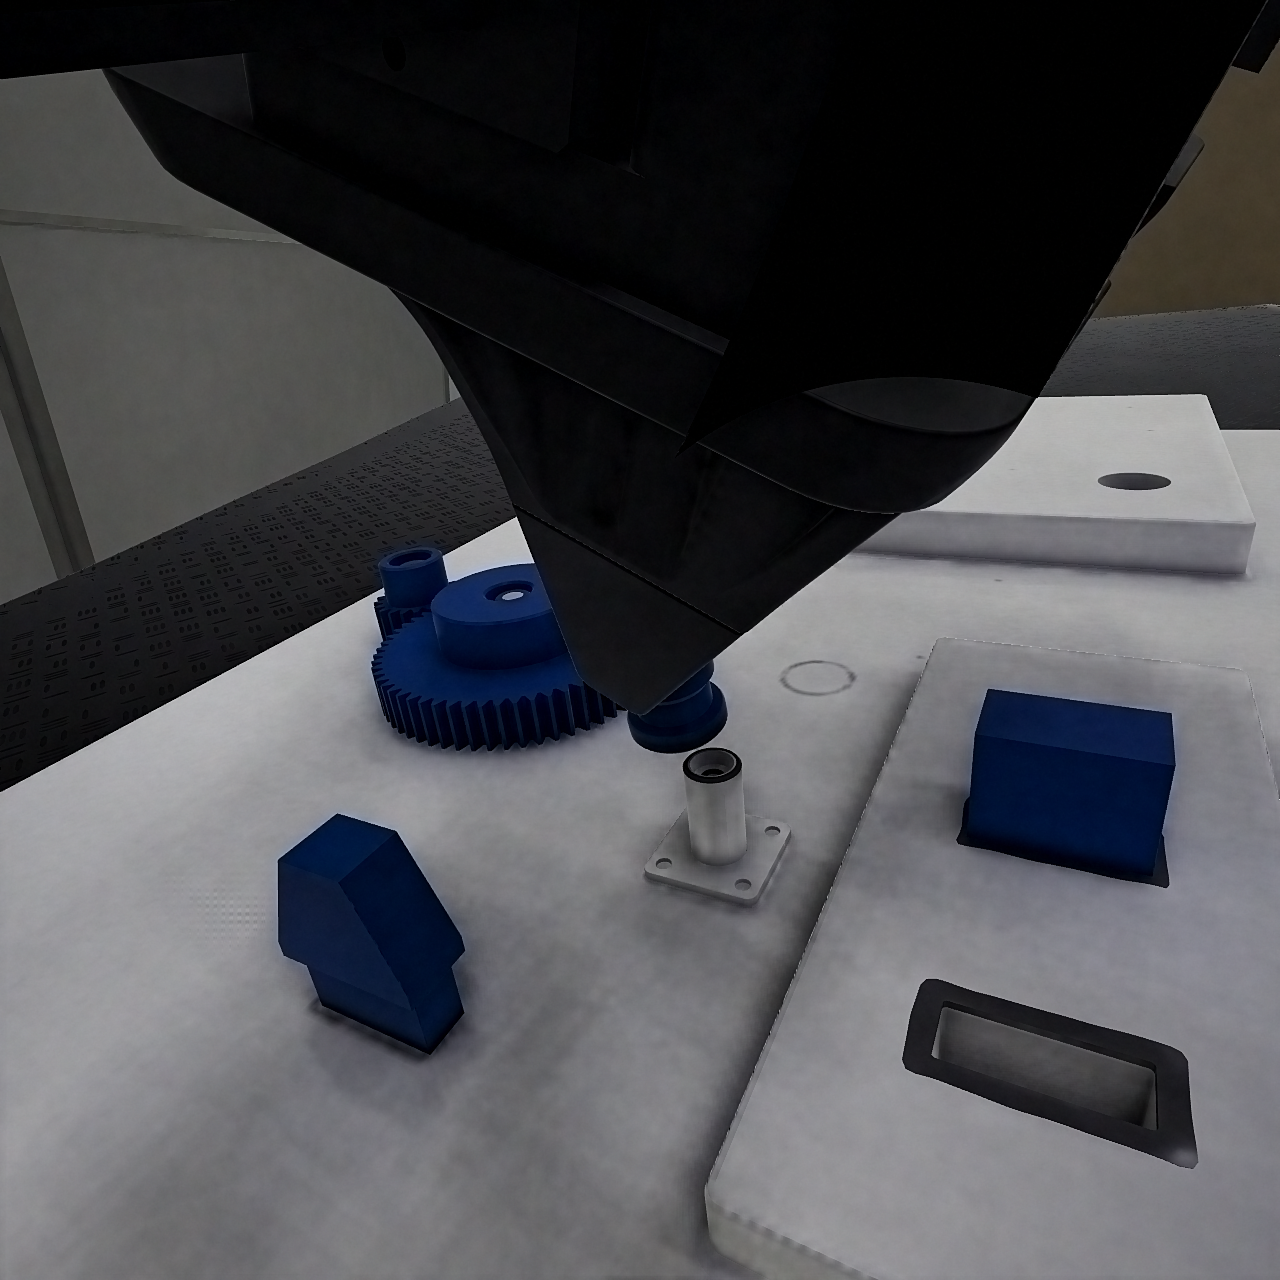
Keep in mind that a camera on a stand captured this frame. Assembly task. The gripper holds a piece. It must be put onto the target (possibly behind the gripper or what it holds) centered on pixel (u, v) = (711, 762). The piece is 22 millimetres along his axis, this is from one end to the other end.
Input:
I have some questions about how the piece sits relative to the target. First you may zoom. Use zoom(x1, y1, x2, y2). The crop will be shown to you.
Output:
zoom(540, 630, 770, 860)
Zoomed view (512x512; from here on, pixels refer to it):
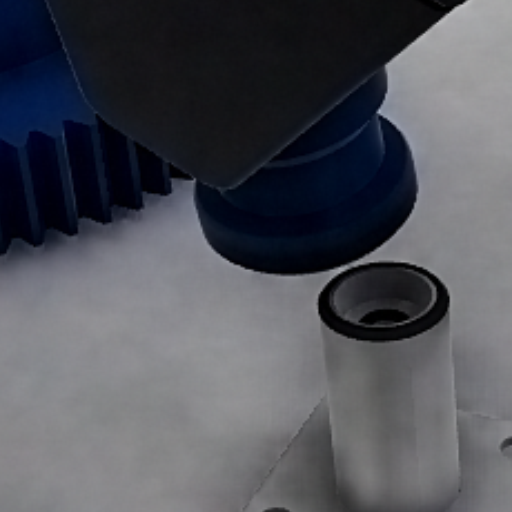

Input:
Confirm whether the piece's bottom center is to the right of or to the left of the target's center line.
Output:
left

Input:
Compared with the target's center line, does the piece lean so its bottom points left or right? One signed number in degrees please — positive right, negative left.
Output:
5.9

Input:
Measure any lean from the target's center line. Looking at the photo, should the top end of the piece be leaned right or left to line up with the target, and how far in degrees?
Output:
Right, 5.9°

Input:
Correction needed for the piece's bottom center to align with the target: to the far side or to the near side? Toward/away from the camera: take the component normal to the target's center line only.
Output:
near side

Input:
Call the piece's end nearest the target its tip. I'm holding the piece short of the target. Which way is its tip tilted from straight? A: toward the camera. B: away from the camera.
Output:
B

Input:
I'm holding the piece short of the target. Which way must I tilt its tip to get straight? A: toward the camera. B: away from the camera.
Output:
A

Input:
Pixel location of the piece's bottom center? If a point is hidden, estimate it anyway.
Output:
[309, 205]

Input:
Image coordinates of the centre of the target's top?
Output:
[382, 295]

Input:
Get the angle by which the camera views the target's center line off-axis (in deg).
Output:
55.8

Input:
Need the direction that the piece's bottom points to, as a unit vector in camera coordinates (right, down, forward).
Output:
[0.21, 0.82, 0.53]

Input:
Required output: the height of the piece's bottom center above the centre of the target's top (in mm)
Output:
3

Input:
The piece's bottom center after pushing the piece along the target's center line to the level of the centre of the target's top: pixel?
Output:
[313, 239]

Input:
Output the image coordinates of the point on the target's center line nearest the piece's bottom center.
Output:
[379, 259]
